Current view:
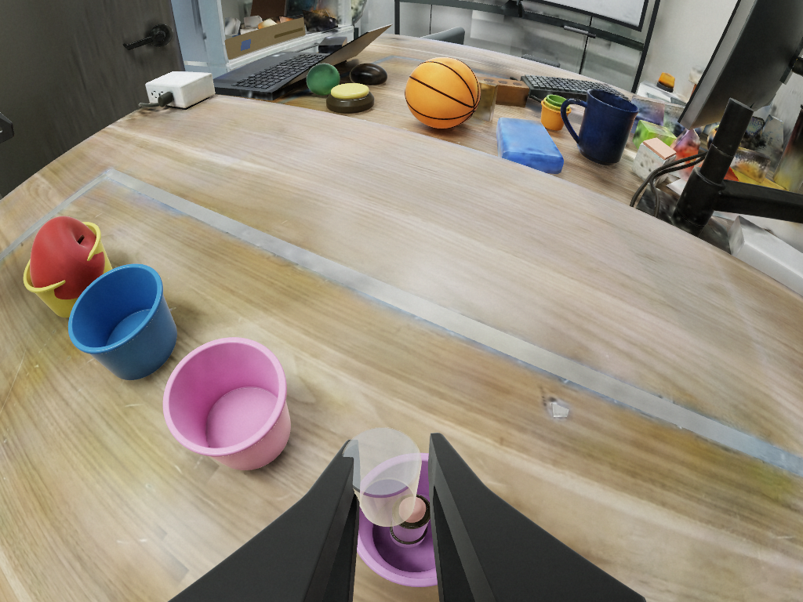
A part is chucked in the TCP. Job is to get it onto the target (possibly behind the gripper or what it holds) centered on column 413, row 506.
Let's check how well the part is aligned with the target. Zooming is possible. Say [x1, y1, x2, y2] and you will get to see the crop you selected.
[330, 470, 440, 580]
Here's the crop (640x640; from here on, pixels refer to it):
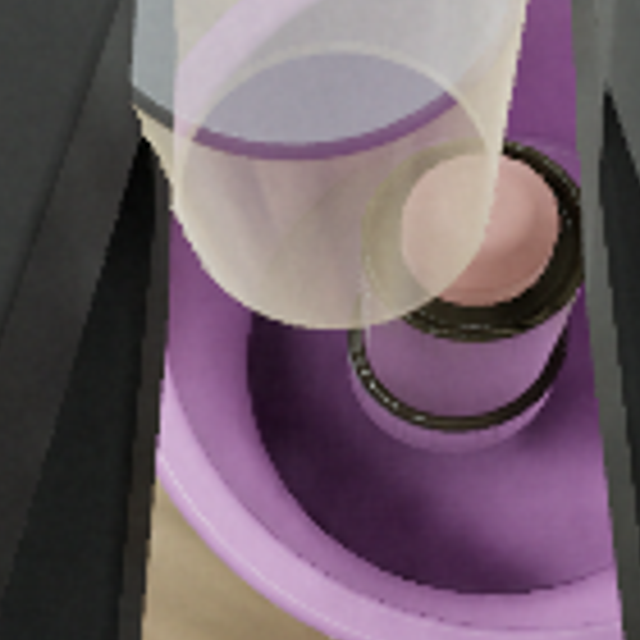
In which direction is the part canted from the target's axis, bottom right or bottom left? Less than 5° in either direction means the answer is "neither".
neither
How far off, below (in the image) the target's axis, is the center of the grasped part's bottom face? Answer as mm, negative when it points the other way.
-1
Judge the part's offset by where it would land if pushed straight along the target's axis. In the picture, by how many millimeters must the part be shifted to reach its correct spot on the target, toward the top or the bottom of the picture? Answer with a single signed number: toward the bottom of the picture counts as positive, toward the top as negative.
+1 mm
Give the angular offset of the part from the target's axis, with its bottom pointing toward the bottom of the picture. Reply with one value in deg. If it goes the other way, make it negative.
-2.2
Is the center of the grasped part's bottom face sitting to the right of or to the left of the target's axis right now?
left
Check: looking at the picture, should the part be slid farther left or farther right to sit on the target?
Farther right
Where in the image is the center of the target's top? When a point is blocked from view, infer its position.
(483, 208)
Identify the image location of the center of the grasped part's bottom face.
(336, 188)
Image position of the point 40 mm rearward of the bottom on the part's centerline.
(324, 46)
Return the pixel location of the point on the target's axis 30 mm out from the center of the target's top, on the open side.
(512, 94)
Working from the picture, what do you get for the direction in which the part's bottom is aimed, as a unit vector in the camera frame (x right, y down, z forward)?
[-0.02, 0.63, 0.78]
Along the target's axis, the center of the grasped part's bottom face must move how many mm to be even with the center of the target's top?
Hard to tell from nearly end-on: probably 0 to 8 mm. A side view would settle it.
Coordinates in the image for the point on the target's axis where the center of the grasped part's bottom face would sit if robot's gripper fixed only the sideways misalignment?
(484, 205)
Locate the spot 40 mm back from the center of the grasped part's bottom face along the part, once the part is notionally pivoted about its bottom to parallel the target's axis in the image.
(334, 16)
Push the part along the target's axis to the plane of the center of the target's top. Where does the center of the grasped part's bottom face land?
(336, 192)
